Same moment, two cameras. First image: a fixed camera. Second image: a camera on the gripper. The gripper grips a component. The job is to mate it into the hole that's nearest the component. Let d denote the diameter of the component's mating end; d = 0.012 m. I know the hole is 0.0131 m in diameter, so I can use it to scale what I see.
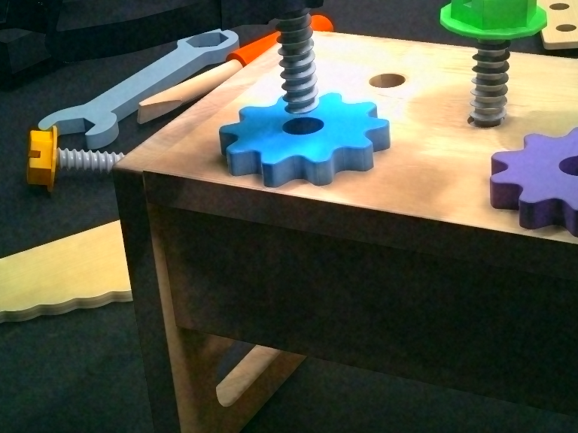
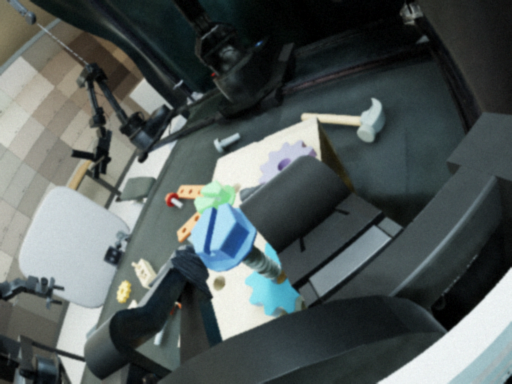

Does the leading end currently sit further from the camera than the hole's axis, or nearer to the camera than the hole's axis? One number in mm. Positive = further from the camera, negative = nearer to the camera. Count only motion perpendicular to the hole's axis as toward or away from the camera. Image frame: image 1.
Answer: 0.0
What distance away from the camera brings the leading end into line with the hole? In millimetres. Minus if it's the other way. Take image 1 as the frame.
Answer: 0.0
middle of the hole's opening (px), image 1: [302, 125]
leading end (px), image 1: [301, 109]
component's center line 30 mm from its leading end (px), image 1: [293, 22]
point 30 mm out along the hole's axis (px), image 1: [294, 37]
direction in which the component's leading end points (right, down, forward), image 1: [0.09, 0.85, 0.52]
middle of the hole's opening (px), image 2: [279, 274]
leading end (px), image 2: [274, 271]
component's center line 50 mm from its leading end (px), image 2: [224, 235]
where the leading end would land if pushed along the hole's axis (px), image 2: [278, 274]
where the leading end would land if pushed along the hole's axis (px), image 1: [303, 125]
